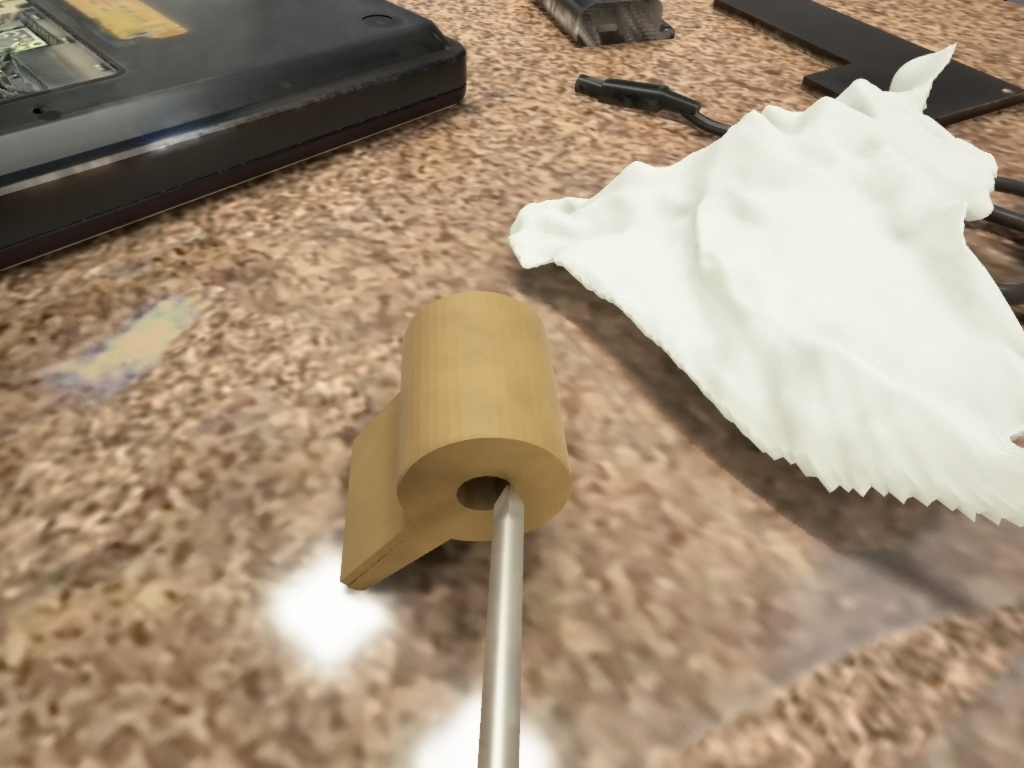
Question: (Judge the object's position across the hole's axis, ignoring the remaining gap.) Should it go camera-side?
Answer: No.
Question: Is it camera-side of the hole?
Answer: Yes.
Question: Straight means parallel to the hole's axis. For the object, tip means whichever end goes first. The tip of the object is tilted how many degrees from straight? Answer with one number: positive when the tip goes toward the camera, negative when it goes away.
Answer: -9°
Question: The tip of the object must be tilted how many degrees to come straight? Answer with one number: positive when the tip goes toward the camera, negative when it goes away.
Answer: +9°
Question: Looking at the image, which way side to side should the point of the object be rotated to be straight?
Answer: Left
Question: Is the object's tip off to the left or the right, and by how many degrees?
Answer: The right, 6°
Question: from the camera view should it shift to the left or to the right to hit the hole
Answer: to the left
